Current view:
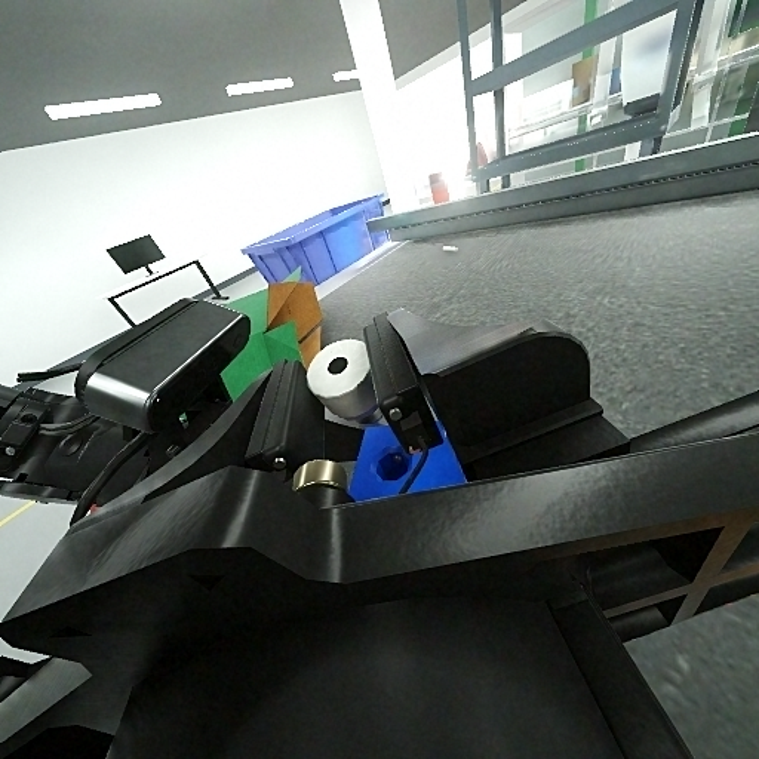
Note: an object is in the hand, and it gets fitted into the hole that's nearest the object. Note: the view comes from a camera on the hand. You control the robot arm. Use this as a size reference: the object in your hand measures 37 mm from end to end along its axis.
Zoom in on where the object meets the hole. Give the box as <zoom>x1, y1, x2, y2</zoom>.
<zoom>220, 260, 480, 520</zoom>
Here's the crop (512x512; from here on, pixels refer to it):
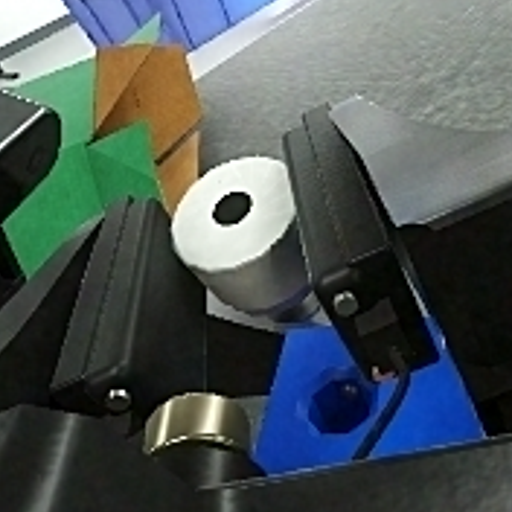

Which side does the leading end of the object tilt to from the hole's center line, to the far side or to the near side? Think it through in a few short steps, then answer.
If it were straight, the object would be seen about 50° from end-on
It's seen about 35° from end-on
Its top leans 50 - 35 = 15° to the near side, so its leading end points to the far side
Final answer: Far side

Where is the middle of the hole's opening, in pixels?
(336, 400)

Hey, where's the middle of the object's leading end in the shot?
(300, 302)

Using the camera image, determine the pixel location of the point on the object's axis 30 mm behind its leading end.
(247, 229)

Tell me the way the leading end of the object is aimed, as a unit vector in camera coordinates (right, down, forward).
[0.32, 0.56, 0.77]

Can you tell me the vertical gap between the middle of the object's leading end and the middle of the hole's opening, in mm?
33.1 mm

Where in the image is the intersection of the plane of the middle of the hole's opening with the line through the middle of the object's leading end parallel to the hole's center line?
(339, 391)
